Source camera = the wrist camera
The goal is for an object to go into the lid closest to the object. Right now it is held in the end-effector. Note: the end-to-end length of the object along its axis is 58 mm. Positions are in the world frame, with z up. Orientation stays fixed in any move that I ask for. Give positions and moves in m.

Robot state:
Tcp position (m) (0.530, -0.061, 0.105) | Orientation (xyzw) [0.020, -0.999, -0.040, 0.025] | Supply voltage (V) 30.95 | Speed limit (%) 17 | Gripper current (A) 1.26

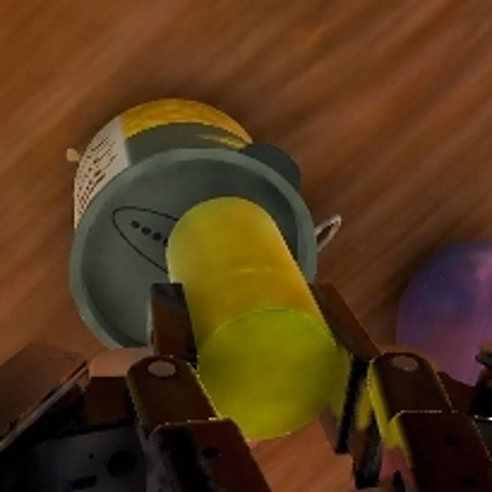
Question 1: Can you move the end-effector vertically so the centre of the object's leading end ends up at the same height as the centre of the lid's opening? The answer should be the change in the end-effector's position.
(0.000, 0.000, -0.003)
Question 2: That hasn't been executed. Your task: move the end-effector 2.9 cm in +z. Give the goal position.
(0.530, -0.061, 0.134)
